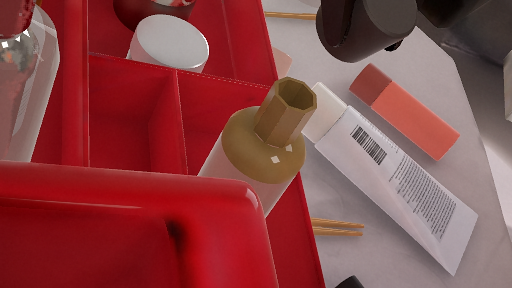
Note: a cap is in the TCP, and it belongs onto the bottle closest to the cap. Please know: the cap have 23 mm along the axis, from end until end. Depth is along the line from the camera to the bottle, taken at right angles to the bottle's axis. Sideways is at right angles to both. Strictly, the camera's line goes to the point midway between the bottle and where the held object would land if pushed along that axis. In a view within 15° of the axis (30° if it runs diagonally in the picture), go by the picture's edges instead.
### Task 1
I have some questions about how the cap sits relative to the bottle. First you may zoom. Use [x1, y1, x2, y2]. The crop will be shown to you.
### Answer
[220, 0, 450, 230]
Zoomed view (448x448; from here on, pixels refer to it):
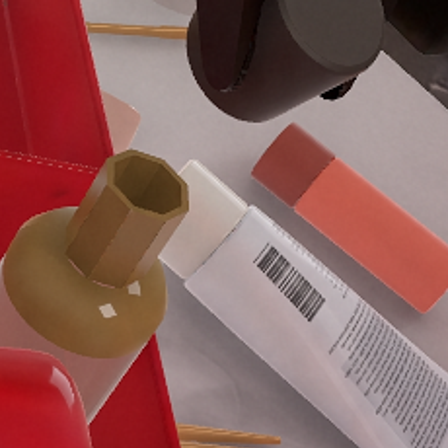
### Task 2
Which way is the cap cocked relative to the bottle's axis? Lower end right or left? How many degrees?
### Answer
19 degrees left
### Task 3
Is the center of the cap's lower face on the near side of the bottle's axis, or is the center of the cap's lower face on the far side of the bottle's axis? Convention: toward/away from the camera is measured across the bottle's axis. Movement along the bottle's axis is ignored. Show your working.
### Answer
Lower end at (238, 60), bottle at (148, 184)
Gap along the axis ≈ 36.7 mm
Pushed straight on, it lands at (143, 208)
Its miss has a component of 23.6 px to the near side
Scale that way ≈ 3.49 px/mm
Offset = 23.6 / 3.49 = 6.8 mm
So: near side
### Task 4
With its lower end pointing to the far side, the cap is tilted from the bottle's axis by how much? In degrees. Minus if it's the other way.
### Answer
+16
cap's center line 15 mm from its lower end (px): (298, 24)
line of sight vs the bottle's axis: 52 degrees
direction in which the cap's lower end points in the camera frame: [-0.52, 0.24, 0.82]
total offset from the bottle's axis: 7.0 mm
